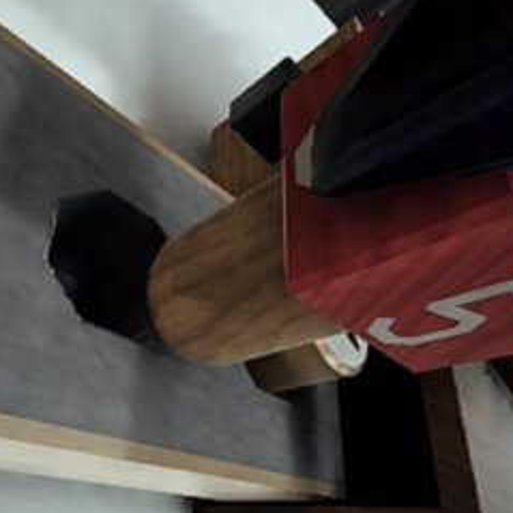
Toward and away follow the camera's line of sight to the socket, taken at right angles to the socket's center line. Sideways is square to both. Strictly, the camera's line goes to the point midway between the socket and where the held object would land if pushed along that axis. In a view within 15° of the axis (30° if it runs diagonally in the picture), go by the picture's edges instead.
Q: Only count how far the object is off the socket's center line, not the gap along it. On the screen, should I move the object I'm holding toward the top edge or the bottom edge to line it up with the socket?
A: top

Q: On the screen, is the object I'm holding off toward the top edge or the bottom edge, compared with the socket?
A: bottom

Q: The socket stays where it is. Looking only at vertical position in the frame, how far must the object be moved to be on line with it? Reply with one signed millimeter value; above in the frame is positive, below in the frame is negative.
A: +12.6 mm

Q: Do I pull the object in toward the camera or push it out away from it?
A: Pull it in toward the camera, 2.8 mm.

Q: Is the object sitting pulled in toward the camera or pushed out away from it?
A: Pushed out away from the camera, 2.8 mm.

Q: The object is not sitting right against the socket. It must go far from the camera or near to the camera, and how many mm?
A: Near to the camera, by 2.8 mm.
